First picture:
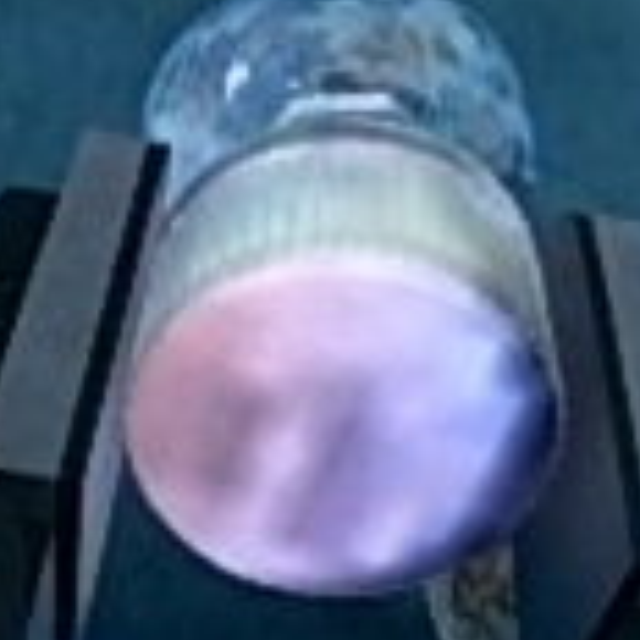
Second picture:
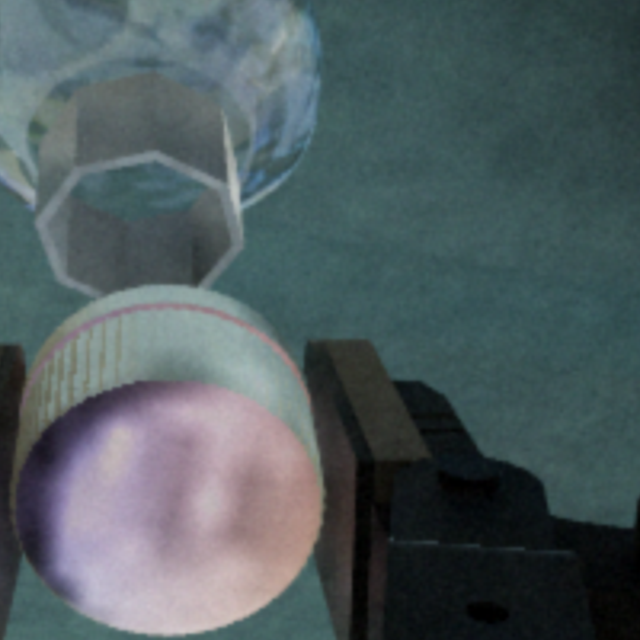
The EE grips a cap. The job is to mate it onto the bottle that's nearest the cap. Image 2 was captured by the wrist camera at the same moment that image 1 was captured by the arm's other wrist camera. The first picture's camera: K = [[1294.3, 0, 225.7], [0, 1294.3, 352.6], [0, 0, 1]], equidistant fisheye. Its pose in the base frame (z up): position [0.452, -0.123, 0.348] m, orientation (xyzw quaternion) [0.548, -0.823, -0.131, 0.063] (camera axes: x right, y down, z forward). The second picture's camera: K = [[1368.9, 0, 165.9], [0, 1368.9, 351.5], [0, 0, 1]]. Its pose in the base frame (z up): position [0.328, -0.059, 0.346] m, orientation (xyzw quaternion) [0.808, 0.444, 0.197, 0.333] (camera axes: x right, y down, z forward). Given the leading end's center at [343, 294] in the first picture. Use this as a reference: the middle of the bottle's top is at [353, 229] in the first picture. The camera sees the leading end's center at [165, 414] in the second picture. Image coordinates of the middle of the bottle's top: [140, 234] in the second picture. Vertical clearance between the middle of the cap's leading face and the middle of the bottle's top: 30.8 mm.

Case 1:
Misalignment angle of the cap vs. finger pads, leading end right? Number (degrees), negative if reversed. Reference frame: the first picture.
0

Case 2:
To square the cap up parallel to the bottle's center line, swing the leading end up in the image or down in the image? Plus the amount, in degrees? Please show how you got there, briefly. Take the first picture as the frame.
Leading end at [343, 294]
20 mm back along its center line: [344, 446]
If it were straight, that would be at [357, 366]
The difference has a component of 85.1 px down in the image
At about 13.73 px/mm, that's 85.1 / 13.73 = 6.2 mm
Its rear end leans asin(6.2 / 20) = 18° that way, so its leading end points up in the image
=> 18 deg down

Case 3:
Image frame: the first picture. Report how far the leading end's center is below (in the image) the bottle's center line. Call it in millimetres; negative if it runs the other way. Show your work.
Leading end at [343, 294], bottle at [353, 229]
Gap along the axis ≈ 30.8 mm
Pushed straight on, it lands at [329, 223]
Its miss has a component of 4.8 px up in the image
Scale that way ≈ 9.26 px/mm
Offset = 4.8 / 9.26 = 0.5 mm
=> -0.5

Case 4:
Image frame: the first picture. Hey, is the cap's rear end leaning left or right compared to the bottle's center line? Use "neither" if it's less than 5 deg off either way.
neither

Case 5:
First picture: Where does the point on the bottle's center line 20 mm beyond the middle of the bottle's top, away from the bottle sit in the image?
[365, 271]

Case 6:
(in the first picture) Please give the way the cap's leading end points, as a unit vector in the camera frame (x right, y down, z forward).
[0.07, -0.57, 0.82]

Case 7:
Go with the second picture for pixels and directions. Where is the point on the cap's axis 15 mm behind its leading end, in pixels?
[167, 487]

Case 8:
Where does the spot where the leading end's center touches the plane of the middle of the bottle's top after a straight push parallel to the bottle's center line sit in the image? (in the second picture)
[160, 235]

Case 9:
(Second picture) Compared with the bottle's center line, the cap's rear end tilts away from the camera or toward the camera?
Toward
